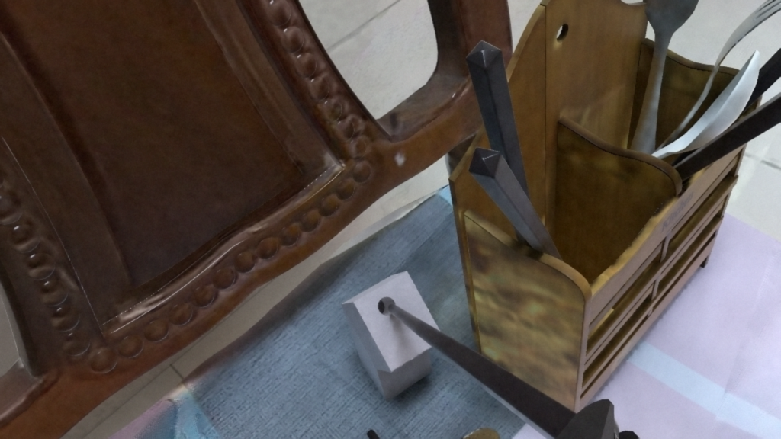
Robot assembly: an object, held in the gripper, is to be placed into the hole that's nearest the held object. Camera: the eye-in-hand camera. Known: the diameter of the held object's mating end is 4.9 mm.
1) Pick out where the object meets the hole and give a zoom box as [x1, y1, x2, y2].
[340, 240, 440, 340]
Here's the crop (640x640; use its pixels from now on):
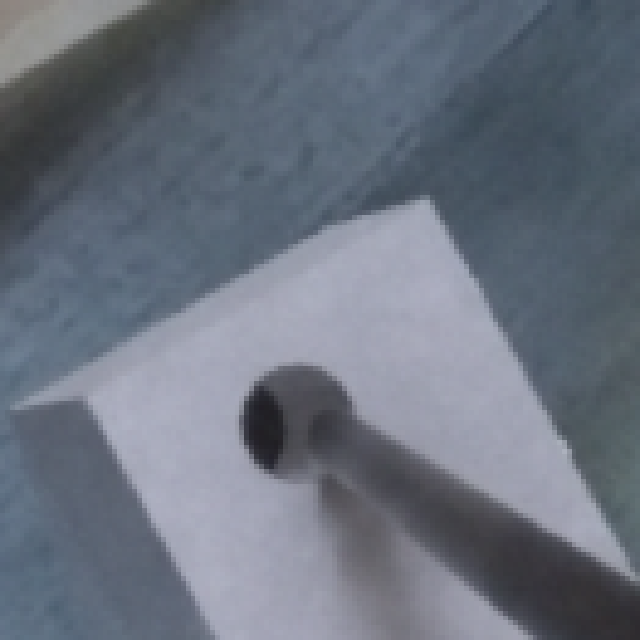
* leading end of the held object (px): (332, 436)
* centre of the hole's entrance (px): (298, 423)
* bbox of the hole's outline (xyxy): [241, 364, 355, 483]
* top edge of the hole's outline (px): (291, 363)
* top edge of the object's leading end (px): (329, 406)
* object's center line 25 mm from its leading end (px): (393, 479)
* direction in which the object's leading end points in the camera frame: [-0.17, 0.01, 0.98]

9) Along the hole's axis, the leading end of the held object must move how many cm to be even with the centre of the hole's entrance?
Can't tell exactly when looking along the axis: about 0.00 to 2.70 cm. A side view would help.
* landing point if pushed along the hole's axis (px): (329, 436)
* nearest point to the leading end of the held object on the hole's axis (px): (301, 423)

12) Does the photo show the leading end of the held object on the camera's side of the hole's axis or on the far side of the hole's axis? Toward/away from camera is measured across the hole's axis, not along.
far side

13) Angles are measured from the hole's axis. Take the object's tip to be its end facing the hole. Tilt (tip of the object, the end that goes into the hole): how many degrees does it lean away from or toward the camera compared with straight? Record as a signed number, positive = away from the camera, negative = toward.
6°

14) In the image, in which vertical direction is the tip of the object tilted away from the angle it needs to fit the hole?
Up

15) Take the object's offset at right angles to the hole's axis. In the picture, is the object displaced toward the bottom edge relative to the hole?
Yes

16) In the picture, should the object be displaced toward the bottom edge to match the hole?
No
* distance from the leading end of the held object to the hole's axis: 0.27 cm
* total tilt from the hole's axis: 10°
